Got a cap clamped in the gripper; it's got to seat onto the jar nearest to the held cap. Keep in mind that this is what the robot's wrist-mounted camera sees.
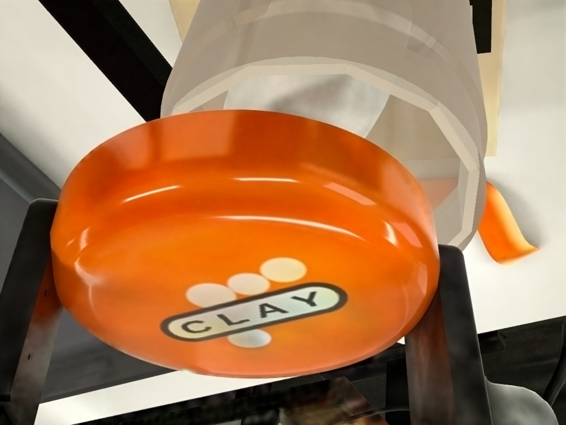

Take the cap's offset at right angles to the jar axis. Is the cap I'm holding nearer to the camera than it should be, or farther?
It's farther than it should be.
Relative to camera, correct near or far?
Near
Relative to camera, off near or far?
Far
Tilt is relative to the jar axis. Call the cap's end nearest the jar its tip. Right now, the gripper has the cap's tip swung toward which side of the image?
Left
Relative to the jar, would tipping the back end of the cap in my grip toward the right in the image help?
No
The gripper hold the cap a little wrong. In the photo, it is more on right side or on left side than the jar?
Left side
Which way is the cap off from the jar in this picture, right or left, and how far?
Left, 11.3 mm
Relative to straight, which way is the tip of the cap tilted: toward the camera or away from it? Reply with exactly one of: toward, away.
toward
